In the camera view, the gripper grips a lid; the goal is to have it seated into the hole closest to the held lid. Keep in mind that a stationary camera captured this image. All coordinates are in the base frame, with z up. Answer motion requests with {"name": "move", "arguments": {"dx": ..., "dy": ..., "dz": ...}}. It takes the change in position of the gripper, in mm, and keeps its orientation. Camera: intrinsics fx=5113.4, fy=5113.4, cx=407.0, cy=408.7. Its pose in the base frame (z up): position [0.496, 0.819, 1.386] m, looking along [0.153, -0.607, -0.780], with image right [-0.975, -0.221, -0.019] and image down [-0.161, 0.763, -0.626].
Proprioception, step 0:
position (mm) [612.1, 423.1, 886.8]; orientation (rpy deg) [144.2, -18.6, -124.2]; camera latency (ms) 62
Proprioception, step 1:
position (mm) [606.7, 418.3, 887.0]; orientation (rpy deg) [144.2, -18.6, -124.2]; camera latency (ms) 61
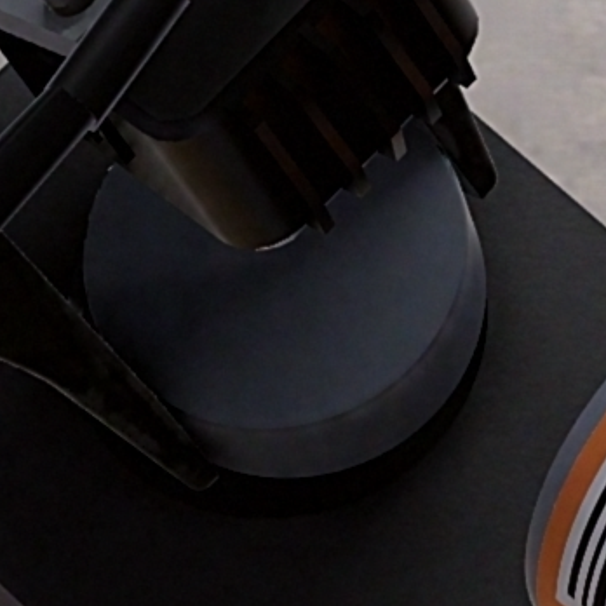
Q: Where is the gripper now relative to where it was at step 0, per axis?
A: [-5.4, -4.8, 0.2]
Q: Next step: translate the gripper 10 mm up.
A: {"name": "move", "arguments": {"dx": 0.0, "dy": 0.0, "dz": 10.0}}
